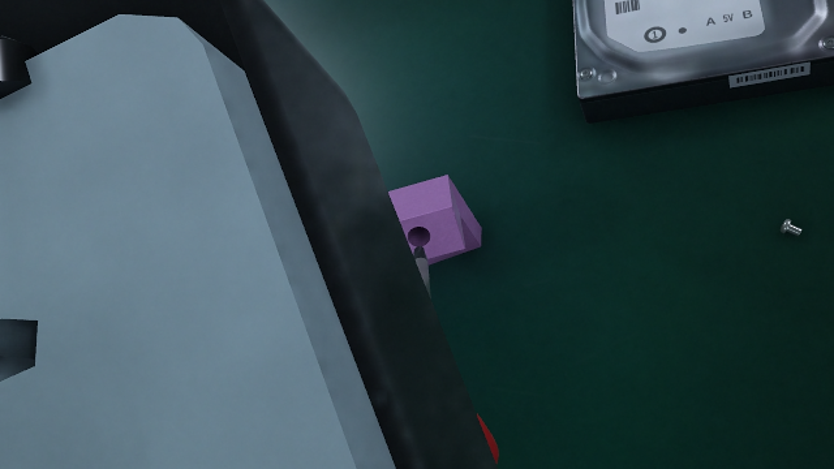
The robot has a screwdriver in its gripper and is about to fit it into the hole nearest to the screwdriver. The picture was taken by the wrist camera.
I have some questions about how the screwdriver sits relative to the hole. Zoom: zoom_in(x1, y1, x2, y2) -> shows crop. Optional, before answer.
zoom_in(340, 170, 480, 310)
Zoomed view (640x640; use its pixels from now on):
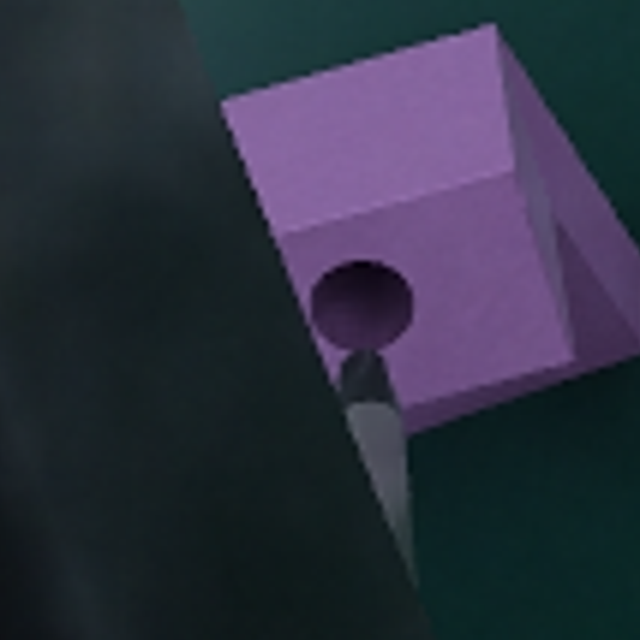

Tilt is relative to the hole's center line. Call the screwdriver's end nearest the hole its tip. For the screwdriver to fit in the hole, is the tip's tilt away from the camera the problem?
Yes

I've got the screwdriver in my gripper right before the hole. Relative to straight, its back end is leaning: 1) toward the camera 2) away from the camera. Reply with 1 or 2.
1

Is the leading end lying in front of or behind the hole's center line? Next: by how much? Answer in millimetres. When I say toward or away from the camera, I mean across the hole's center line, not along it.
8 mm in front

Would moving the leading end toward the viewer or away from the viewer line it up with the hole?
away

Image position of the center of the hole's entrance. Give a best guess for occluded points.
[361, 306]

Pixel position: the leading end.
[364, 354]

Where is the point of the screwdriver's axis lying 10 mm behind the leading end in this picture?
[366, 409]

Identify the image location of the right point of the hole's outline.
[414, 303]

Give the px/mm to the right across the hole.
12.7

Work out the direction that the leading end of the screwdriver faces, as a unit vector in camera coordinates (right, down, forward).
[-0.01, -0.38, 0.93]

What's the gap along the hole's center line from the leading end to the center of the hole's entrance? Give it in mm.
22 mm

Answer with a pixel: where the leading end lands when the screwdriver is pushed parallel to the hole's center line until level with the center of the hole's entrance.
[356, 220]

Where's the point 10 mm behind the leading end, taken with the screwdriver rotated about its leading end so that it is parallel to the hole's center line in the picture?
[368, 421]
